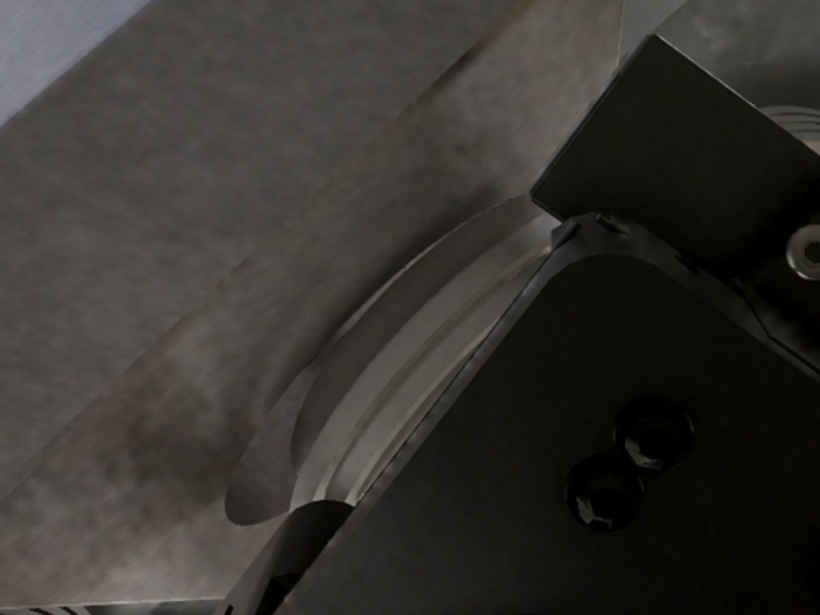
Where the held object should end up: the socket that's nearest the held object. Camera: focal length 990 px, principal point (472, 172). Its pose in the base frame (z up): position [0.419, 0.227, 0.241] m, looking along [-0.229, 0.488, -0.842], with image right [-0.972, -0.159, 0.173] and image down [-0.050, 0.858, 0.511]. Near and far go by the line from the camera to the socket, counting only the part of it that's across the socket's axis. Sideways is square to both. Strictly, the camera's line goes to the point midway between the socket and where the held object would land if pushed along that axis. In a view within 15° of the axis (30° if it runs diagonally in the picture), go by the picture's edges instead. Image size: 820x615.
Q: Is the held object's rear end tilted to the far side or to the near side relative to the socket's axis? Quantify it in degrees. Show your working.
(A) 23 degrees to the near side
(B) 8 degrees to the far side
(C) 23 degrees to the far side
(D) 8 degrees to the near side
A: If it were straight, the held object would be seen about 77° from end-on
It's seen about 69° from end-on
Its rear end leans 77 - 69 = 8° to the near side, so its leading end points to the far side
So: D
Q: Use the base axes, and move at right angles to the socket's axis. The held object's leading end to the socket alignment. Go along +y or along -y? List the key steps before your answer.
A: Move toward the bottom of the picture ≈ 8.8 mm, along [0.68, 0.63, 0.38]
Move to the far side ≈ 11.0 mm, along [-0.35, 0.73, -0.59]
y: 8.8 × 0.63 + 11.0 × 0.73 = 13.6 mm
So: +y
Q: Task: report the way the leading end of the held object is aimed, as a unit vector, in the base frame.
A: [0.58, -0.19, -0.80]
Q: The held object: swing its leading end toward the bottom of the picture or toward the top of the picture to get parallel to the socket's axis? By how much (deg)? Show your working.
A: Leading end at (448, 342)
10 mm back along its center line: (485, 380)
If it were straight, that would be at (487, 380)
The difference has a component of 1.6 px toward the bottom of the picture
At about 5.62 px/mm, that's 1.6 / 5.62 = 0.3 mm
Its rear end leans asin(0.3 / 10) = 2° that way, so its leading end points toward the top of the picture
So: 2 degrees down
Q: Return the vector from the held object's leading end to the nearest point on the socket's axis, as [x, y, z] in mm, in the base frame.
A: [2.1, 13.6, -3.2]
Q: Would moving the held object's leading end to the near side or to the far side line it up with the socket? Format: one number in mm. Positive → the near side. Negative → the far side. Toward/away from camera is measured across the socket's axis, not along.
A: -11.0
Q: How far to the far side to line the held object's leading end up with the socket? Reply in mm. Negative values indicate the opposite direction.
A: 11.0
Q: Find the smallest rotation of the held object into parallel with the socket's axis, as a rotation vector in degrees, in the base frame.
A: [-5, -6, -2]
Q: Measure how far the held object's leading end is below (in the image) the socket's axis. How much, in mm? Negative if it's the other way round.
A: -8.8
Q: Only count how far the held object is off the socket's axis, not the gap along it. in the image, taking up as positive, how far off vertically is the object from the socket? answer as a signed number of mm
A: +8.8 mm
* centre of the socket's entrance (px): (400, 361)
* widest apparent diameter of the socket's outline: 448 px
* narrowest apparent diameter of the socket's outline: 112 px
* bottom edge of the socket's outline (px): (243, 525)
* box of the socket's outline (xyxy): [225, 195, 547, 525]
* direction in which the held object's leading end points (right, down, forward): [-0.67, -0.60, 0.45]
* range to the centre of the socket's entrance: 19.7 cm
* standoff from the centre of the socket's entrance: 6.8 mm
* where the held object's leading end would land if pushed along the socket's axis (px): (422, 317)
